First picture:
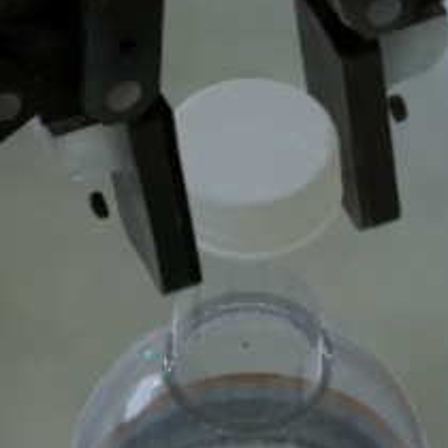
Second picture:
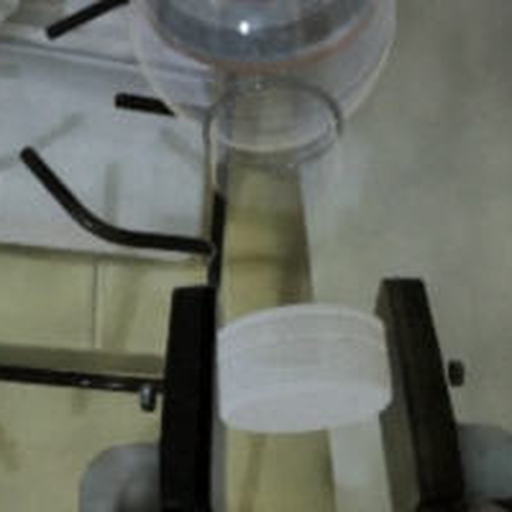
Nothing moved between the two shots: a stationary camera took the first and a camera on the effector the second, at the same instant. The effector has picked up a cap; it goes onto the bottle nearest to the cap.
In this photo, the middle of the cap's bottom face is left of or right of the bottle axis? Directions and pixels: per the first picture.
right

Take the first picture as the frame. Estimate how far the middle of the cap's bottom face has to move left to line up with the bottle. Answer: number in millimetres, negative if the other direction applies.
1

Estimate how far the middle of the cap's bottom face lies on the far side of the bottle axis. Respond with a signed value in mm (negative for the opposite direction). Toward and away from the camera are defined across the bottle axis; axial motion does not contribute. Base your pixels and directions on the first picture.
0

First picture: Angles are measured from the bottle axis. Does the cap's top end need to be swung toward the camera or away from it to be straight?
The top end needs to be swung toward the camera.

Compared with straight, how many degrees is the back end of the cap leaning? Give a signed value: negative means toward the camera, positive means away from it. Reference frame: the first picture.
+3°

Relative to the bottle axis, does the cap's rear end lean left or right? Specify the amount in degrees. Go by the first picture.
left, 1°
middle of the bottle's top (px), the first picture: [248, 357]
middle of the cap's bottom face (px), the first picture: [251, 193]
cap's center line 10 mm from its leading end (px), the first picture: [249, 150]
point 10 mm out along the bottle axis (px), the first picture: [247, 321]
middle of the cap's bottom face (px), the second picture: [298, 341]
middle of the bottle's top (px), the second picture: [273, 132]
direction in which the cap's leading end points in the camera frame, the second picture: [-0.10, -0.89, 0.45]
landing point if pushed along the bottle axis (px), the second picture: [277, 132]
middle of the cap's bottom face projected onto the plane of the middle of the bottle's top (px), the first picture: [252, 355]

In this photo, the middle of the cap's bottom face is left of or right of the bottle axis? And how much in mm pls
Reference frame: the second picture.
right, 1 mm

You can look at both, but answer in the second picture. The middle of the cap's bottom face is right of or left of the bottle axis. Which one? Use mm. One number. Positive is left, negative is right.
-1

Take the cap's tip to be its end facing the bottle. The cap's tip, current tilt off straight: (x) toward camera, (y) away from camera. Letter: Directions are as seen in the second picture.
y
